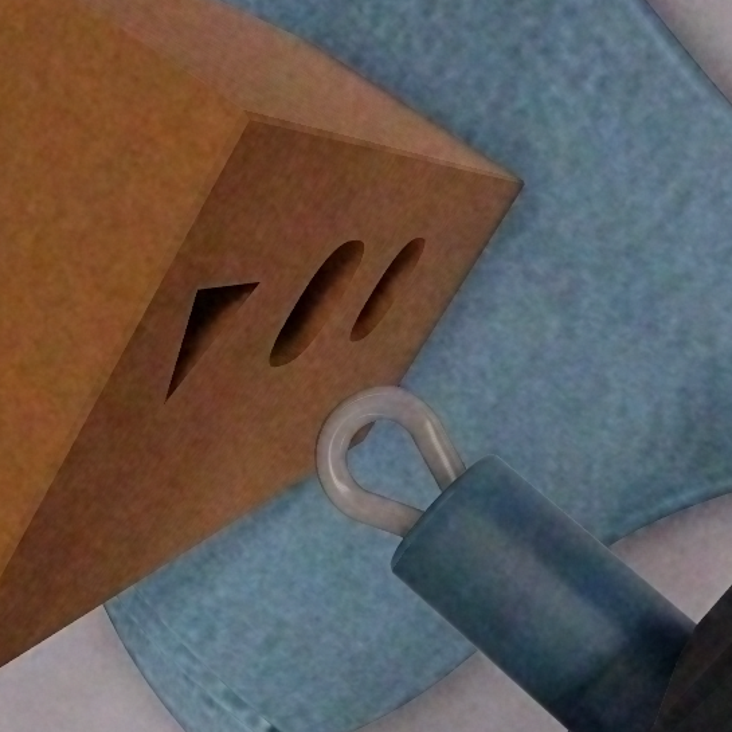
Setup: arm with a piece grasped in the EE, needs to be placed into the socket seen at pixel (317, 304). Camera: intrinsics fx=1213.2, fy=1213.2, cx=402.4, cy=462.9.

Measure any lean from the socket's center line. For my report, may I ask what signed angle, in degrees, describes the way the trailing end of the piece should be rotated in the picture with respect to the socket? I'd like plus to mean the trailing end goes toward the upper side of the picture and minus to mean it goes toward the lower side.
+6°

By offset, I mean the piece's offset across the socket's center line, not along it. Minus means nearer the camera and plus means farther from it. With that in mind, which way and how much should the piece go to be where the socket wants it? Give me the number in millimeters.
+18.8 mm

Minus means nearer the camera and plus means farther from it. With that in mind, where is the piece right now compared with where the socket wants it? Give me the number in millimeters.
-18.8 mm

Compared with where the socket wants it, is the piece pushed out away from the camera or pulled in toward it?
Pulled in

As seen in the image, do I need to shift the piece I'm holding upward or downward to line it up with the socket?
upward

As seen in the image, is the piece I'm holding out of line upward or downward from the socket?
downward
